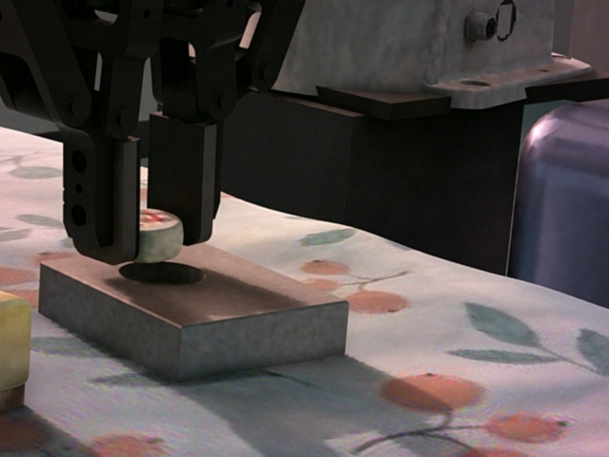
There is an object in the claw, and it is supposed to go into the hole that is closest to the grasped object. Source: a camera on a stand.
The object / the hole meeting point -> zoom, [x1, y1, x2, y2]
[0, 160, 250, 410]
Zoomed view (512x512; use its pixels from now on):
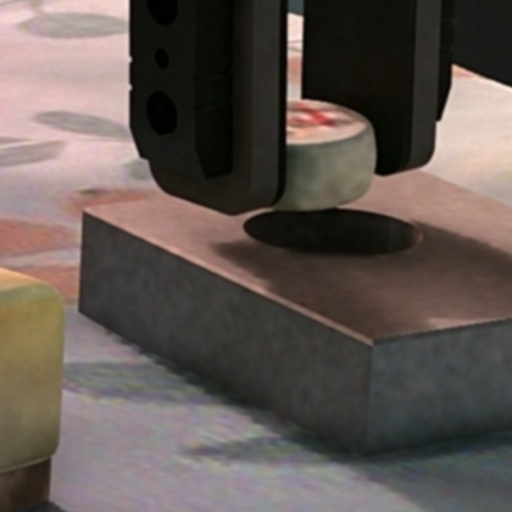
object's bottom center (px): (289, 187)
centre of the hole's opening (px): (333, 231)
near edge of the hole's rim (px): (332, 255)
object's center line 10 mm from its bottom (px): (291, 121)
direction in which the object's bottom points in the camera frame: [-0.06, 0.95, 0.30]
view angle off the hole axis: 74°
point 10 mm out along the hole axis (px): (337, 164)
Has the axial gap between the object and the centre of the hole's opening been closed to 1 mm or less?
no
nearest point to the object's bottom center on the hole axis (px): (334, 204)
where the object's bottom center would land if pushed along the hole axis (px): (287, 213)
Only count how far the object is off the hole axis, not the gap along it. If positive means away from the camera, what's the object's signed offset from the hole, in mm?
+8 mm
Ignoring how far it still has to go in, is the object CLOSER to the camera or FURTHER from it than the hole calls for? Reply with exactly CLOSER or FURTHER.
FURTHER
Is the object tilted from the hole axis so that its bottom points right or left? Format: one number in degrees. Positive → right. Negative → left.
1
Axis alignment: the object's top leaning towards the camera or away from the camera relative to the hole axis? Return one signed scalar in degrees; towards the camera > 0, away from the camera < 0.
3
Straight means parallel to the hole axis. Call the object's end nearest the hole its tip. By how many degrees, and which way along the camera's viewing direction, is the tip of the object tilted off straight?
3° away from the camera
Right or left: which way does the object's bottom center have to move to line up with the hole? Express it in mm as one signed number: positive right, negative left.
7
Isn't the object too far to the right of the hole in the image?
No
